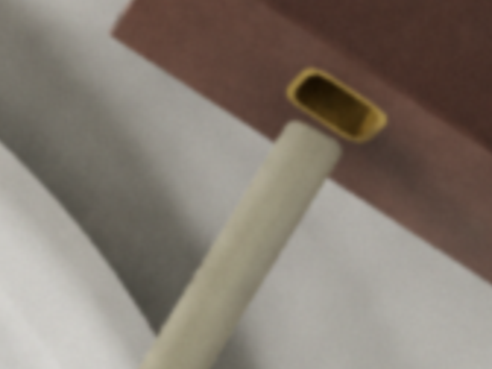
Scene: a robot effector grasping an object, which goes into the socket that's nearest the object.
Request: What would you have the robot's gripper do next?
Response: Roll the object 8.1° clockwise, as seen from its back end. Then guide it straight in.
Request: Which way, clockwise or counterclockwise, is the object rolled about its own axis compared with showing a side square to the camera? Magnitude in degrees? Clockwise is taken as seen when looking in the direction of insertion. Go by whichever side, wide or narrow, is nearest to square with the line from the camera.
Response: 0.2° counterclockwise
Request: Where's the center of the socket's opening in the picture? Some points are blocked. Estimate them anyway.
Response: (335,106)
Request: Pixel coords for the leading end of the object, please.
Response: (313,139)
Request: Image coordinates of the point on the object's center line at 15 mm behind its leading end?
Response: (240,259)
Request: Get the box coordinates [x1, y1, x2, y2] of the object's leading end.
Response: [284, 118, 344, 161]
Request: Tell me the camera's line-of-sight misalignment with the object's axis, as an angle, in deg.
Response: 59.8
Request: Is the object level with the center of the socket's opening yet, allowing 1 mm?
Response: no
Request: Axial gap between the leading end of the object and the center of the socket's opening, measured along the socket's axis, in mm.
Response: 4.5 mm
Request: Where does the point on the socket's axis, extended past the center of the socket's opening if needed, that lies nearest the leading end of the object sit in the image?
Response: (314,141)
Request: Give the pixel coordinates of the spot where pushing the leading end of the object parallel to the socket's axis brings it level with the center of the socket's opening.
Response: (335,104)
